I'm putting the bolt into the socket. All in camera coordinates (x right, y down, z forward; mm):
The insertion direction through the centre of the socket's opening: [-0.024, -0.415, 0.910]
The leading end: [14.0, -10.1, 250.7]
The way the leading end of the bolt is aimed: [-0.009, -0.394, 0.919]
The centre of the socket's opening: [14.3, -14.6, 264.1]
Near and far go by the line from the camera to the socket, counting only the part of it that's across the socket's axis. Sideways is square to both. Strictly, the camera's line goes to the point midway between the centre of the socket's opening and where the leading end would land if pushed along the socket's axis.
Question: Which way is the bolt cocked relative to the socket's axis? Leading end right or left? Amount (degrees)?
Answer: Right, 1°

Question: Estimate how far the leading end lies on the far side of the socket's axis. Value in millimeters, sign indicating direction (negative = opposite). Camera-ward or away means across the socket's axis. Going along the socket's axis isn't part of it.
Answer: -1.6

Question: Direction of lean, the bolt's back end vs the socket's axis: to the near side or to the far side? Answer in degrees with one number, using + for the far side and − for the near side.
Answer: -1

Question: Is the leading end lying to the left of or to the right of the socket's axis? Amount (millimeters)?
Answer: Left, 0.4 mm
